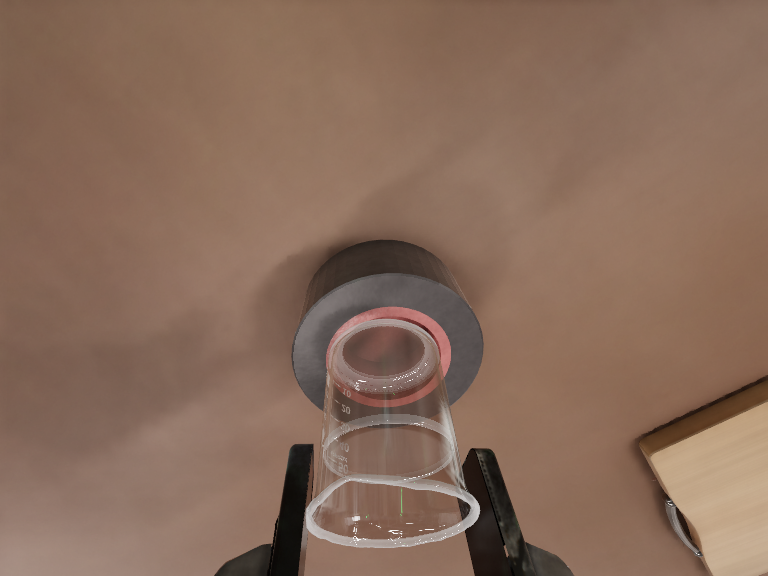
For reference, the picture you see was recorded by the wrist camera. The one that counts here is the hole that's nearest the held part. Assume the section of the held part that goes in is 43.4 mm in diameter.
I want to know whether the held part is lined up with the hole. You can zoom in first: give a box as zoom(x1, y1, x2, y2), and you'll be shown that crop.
zoom(230, 160, 620, 550)
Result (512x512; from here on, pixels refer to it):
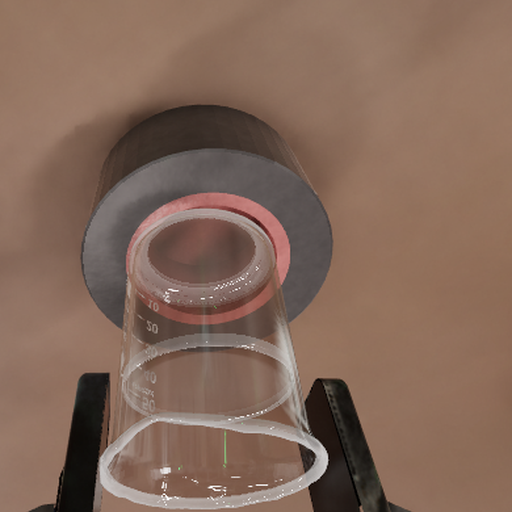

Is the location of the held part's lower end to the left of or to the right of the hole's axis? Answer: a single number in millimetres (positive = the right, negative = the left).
-1.7

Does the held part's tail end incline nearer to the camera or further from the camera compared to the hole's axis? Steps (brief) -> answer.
If it were straight, the held part would be seen about 37° from end-on
It's seen about 51° from end-on
Its tail end leans 51 - 37 = 14° further from the camera, so its leading end points nearer to the camera
Answer: further

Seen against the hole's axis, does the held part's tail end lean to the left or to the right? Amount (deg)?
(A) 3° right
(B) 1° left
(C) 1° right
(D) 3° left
D

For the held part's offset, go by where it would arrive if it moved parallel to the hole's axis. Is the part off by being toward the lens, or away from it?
Toward the lens, 8.8 mm.
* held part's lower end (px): (201, 251)
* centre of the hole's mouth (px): (209, 263)
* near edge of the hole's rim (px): (201, 205)
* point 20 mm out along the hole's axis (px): (214, 308)
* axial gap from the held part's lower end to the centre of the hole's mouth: 4.4 mm
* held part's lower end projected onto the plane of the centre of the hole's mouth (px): (200, 242)
